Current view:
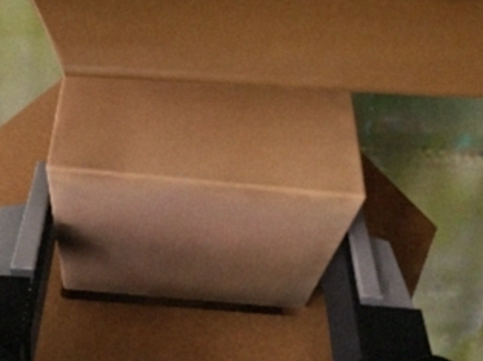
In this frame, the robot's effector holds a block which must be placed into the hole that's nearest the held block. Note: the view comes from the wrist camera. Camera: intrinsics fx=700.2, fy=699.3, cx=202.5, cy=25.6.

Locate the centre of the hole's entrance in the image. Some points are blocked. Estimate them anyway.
(185, 208)
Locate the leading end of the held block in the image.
(189, 187)
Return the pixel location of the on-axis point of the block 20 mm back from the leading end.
(196, 149)
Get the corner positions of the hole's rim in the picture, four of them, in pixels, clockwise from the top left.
(89, 123), (280, 138), (306, 316), (58, 302)
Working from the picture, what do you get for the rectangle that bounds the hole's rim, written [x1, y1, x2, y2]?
[58, 123, 306, 316]
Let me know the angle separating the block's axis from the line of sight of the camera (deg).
27.0
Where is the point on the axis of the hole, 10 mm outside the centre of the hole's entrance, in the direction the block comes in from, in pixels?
(189, 183)
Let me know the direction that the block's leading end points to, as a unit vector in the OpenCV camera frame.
[-0.11, 0.63, 0.77]
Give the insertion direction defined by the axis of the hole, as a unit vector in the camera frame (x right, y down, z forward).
[-0.12, 0.82, 0.57]
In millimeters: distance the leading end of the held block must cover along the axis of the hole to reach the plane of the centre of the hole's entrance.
8.5 mm
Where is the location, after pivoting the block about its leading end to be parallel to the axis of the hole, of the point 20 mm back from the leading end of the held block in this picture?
(197, 132)
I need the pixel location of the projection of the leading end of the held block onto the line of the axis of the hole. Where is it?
(188, 187)
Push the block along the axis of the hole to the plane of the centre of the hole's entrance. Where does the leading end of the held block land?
(185, 209)
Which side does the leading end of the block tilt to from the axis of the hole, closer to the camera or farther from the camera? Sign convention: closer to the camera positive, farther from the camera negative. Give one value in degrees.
-15.4
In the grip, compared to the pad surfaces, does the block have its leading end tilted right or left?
right
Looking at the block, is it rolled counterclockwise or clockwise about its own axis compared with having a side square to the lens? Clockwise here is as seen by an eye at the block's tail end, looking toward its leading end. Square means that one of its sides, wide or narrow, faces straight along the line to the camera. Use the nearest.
counterclockwise
